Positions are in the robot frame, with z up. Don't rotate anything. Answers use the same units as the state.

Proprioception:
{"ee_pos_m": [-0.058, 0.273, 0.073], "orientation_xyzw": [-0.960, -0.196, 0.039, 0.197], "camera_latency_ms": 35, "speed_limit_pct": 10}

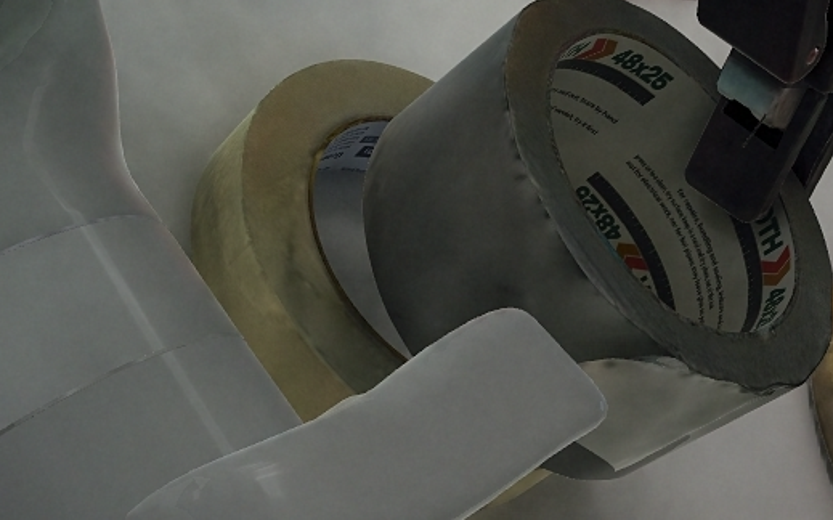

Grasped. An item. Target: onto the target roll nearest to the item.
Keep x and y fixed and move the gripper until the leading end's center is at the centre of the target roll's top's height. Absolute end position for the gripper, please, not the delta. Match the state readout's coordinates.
[-0.058, 0.273, 0.061]
